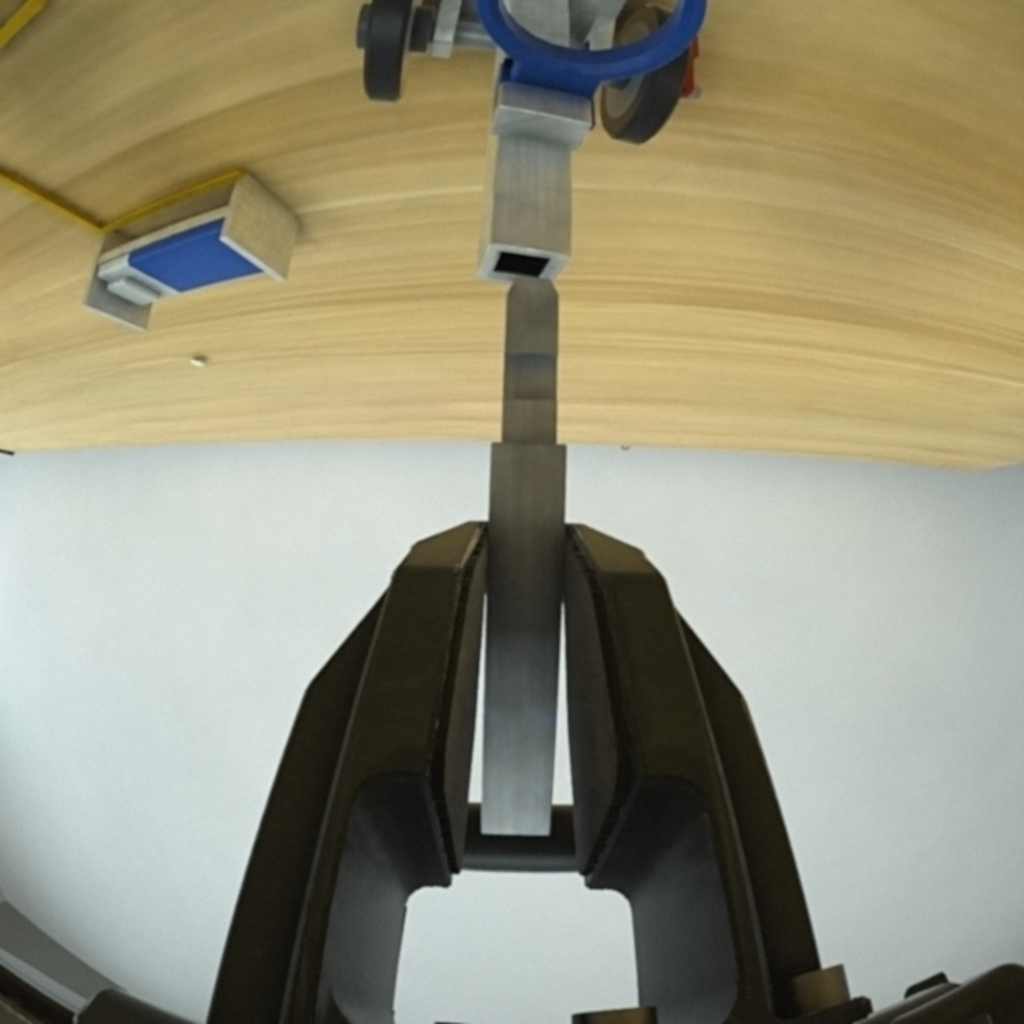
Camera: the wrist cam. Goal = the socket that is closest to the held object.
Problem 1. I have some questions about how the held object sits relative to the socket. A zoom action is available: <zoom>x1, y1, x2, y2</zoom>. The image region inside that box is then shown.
<zoom>430, 160, 680, 410</zoom>
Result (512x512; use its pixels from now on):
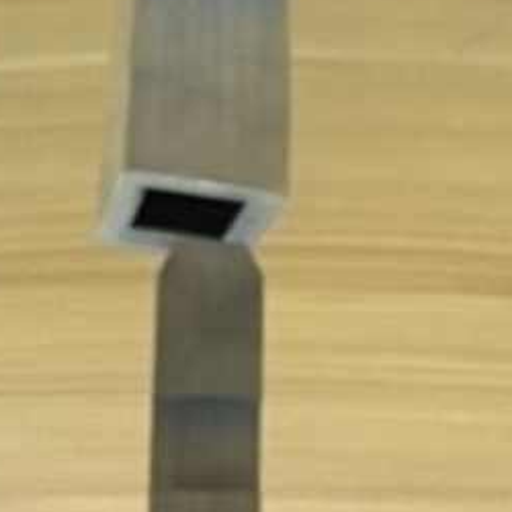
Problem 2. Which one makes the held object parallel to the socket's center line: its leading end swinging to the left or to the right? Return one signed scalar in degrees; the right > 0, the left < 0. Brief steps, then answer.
Leading end at (209, 255)
20 mm back along its center line: (204, 469)
If it were straight, that would be at (201, 469)
The difference has a component of 3.0 px to the right
At about 12.0 px/mm, that's 3.0 / 12.0 = 0.2 mm
Its tail end leans asin(0.2 / 20) = 1° that way, so its leading end points to the left
Answer: 1
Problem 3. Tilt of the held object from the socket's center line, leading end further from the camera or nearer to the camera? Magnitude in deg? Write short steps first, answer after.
If it were straight, the held object would be seen about 64° from end-on
It's seen about 63° from end-on
Its tail end leans 64 - 63 = 1° nearer to the camera, so its leading end points further from the camera
Answer: 1° further
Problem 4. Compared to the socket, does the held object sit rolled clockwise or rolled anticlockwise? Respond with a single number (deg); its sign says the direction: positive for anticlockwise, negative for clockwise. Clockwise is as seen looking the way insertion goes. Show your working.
Across its leading end, its midline runs from (168, 253) to (250, 256)
Matched to the socket, that would run from (169, 249) to (248, 260)
So it's rolled about 13° anticlockwise
Answer: 13
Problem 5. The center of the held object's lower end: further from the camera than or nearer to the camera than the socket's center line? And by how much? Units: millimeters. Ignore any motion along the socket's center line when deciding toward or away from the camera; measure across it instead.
3.2 mm nearer
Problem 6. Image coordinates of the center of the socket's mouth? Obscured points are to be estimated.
(187, 222)
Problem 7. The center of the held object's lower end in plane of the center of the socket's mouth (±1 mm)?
No
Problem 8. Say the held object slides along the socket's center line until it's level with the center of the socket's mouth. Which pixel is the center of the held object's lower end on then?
(211, 207)
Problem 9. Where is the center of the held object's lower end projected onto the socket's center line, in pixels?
(185, 269)
